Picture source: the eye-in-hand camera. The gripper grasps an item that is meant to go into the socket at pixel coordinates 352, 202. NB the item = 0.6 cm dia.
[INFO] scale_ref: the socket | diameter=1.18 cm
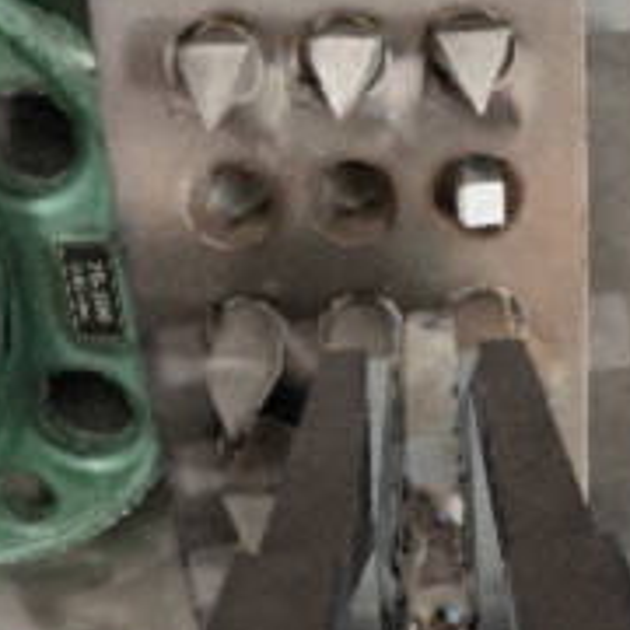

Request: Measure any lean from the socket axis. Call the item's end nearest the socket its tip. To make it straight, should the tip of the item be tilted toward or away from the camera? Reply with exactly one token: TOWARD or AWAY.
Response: TOWARD
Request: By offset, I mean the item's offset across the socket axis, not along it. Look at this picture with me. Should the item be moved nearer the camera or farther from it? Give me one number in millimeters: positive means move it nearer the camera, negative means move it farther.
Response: +4 mm
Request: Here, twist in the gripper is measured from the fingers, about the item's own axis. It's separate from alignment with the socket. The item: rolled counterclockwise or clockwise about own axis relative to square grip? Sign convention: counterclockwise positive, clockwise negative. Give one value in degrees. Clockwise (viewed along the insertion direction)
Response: 0.8
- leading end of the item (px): (427, 334)
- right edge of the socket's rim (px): (396, 204)
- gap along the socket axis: 29 mm
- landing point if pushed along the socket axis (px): (423, 228)
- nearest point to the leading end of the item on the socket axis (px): (341, 303)
